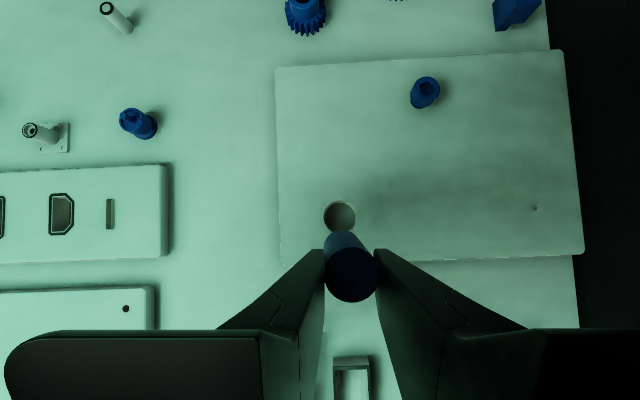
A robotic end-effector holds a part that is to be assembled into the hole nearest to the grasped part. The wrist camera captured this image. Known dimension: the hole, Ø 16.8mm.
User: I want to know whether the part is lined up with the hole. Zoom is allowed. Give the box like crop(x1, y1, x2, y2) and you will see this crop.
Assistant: crop(280, 170, 430, 320)
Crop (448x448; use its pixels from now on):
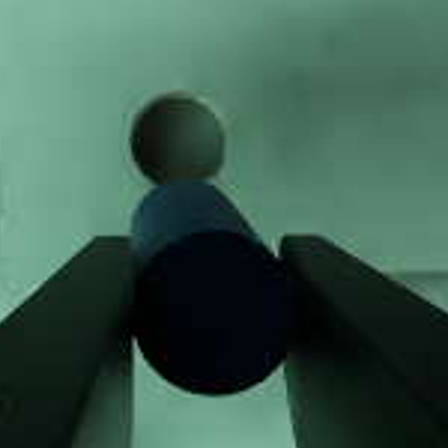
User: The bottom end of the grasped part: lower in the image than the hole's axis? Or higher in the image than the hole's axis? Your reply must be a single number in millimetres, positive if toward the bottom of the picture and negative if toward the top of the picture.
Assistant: 14
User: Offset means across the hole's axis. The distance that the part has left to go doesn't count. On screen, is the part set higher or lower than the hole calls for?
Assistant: lower
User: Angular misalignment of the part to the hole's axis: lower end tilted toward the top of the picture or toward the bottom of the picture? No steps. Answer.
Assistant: up
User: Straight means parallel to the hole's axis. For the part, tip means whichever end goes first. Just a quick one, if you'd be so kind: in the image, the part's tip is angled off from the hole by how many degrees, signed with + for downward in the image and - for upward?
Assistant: -6°
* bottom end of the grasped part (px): (185, 234)
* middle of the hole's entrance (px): (180, 140)
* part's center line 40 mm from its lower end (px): (207, 294)
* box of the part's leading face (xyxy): [129, 178, 241, 289]
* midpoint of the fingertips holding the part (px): (190, 281)
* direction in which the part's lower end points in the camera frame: [0.01, -0.02, 1.00]
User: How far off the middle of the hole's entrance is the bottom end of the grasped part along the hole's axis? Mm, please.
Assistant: Unclear from nearly end-on: roughly 15 to 33 mm. A side view would help.
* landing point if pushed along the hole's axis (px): (181, 225)
